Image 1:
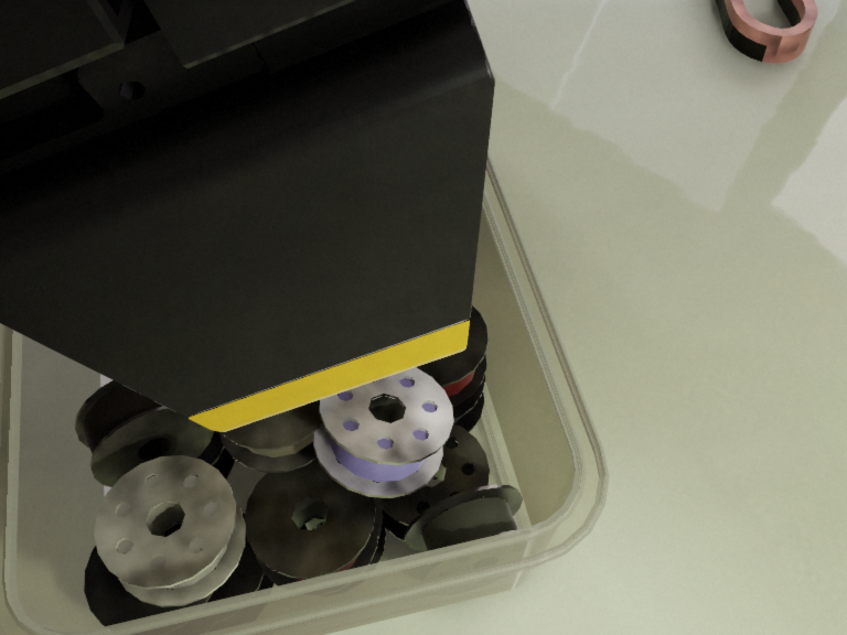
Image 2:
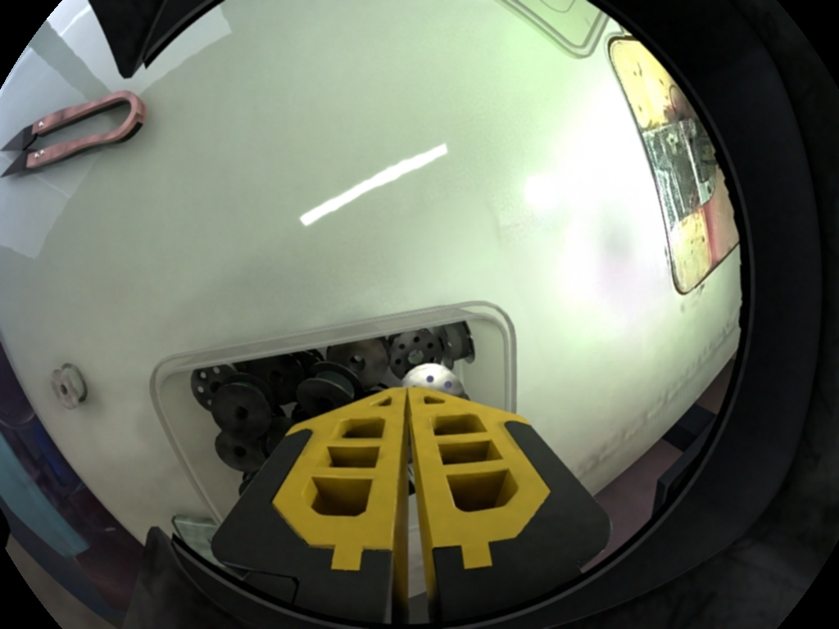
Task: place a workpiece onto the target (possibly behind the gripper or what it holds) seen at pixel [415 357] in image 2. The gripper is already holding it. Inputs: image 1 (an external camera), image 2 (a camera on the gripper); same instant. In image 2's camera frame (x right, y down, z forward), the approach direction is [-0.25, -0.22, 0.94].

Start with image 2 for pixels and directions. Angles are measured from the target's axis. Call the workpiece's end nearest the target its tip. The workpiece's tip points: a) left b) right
b

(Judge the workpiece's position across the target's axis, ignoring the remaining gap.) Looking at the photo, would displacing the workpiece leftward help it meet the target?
Yes

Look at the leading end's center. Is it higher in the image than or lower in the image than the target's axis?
lower

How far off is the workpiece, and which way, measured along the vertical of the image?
8.1 mm toward the bottom

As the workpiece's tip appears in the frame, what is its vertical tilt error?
Tip tilted down

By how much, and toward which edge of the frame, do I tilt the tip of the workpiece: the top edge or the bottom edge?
14° toward the top edge

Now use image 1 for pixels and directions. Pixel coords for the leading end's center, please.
(378, 443)

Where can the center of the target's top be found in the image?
(429, 471)

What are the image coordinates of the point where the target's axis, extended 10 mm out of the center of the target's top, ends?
(428, 444)

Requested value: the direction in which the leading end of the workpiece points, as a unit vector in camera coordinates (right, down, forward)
[-0.19, 0.72, 0.67]

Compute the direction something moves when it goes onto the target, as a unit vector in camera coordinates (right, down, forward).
[0.03, 0.58, 0.82]

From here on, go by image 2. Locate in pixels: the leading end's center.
(430, 393)

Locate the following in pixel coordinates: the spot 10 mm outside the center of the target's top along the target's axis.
(422, 367)

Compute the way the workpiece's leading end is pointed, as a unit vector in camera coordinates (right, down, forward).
[-0.07, 0.00, 1.00]

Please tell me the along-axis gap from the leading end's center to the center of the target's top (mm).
14.7 mm

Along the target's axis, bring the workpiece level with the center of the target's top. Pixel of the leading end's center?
(419, 376)

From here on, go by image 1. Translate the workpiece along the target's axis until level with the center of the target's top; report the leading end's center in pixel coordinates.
(384, 483)

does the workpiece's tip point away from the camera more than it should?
no

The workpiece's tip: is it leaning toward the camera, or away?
toward

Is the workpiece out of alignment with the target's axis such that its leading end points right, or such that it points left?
left
